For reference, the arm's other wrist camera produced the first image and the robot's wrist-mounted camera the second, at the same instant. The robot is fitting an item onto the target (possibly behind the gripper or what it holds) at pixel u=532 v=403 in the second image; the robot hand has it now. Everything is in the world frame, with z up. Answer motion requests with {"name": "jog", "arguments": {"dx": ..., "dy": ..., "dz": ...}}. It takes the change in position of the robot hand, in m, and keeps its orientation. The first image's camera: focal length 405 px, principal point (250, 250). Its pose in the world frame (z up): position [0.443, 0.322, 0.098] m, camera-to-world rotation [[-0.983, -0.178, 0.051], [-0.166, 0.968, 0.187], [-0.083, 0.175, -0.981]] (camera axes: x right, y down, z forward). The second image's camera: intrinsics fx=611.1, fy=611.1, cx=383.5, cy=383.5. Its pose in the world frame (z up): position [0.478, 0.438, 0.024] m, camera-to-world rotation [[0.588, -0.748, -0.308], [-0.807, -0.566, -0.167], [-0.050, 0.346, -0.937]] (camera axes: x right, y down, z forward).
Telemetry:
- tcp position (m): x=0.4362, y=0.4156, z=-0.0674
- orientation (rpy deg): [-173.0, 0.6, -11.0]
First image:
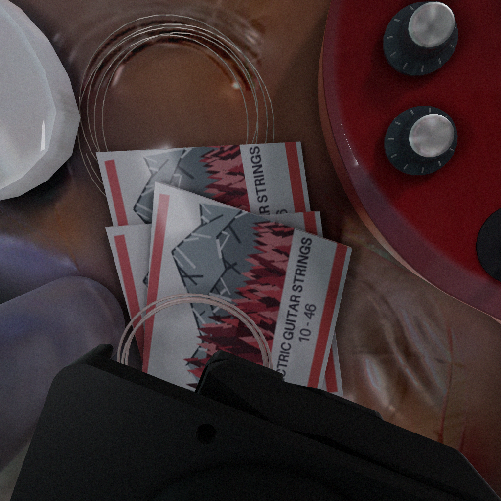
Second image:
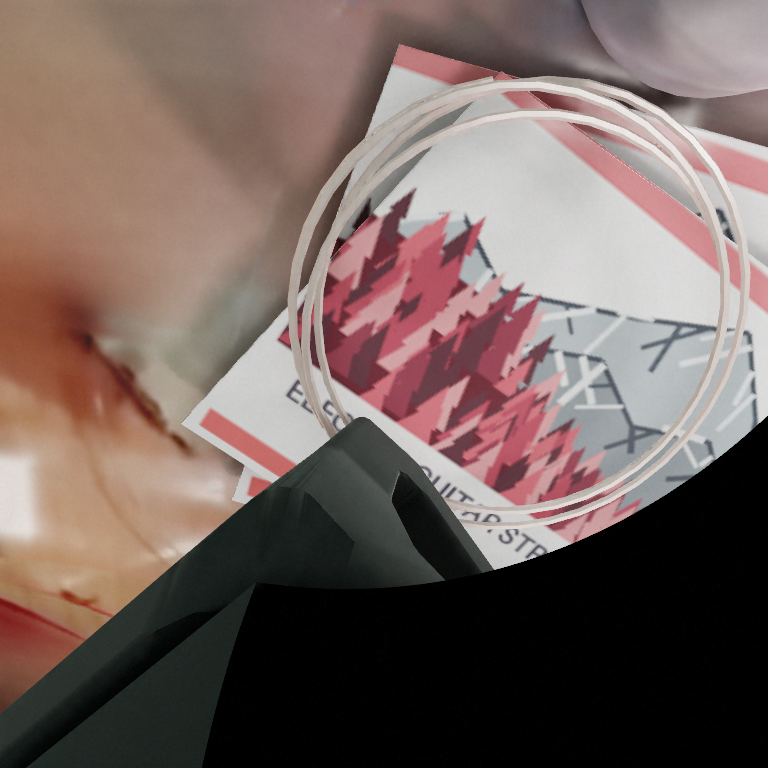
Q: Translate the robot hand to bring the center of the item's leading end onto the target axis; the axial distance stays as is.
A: {"name": "jog", "arguments": {"dx": -0.0139, "dy": -0.0216, "dz": 0.0000}}
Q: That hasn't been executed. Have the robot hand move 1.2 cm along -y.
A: {"name": "jog", "arguments": {"dx": 0.0000, "dy": -0.0120, "dz": 0.0000}}
